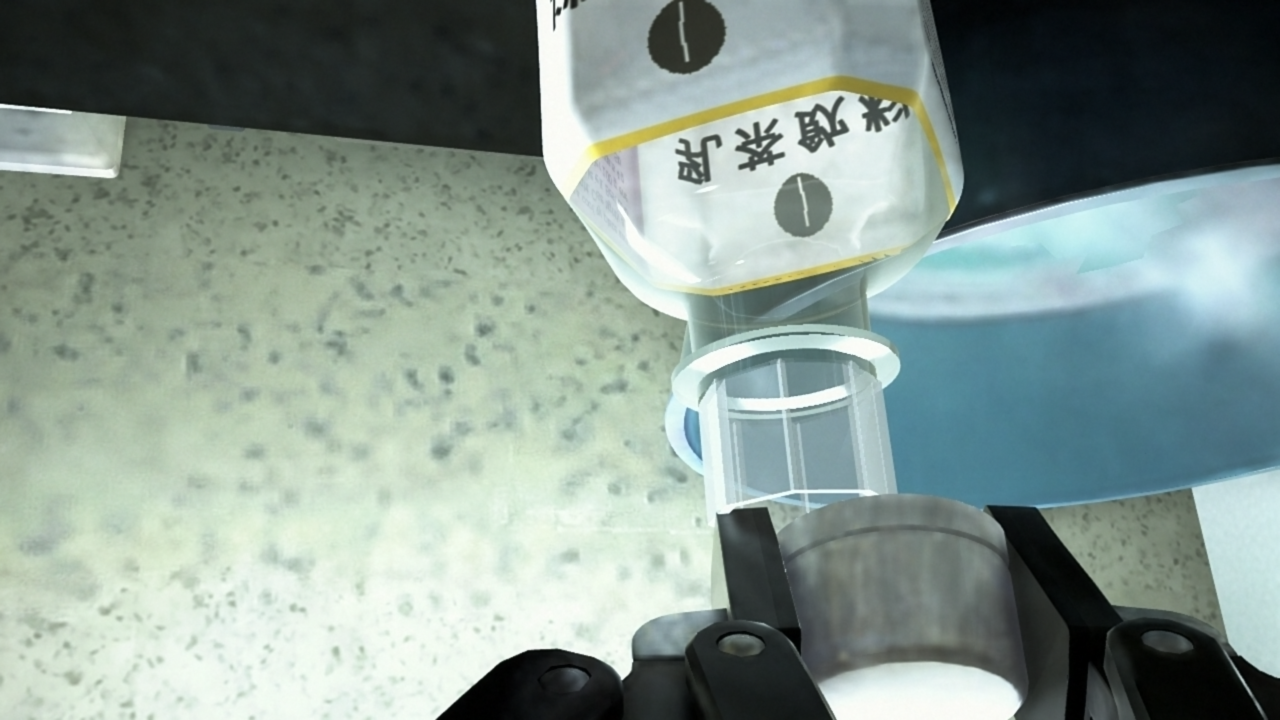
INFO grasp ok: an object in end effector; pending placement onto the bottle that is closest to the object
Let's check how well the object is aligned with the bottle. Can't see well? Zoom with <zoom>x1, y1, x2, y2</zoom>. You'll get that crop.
<zoom>560, 110, 1170, 720</zoom>
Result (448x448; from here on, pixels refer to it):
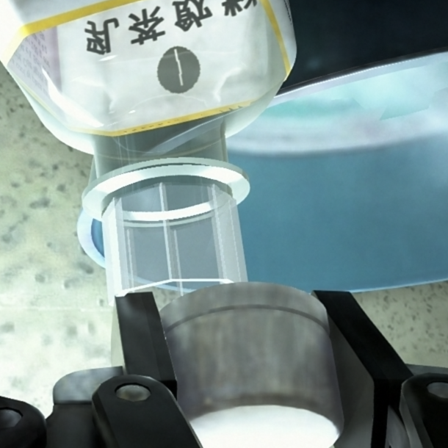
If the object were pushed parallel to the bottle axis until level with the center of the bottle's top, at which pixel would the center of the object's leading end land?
[232, 288]
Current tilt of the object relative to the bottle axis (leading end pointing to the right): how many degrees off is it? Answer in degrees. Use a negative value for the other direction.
1
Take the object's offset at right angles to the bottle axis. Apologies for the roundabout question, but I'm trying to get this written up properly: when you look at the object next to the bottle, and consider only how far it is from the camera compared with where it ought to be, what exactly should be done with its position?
Move it farther from the camera
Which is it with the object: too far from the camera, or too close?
Too close to the camera, 2.5 mm.
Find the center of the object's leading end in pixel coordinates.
[237, 322]
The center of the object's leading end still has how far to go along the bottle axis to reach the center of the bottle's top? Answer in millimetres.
6.4 mm
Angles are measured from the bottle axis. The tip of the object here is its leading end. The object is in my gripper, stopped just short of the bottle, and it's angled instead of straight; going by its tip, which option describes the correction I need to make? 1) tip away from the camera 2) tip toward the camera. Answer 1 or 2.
2
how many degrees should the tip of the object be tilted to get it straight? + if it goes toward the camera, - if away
+13°
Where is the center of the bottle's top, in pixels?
[178, 297]
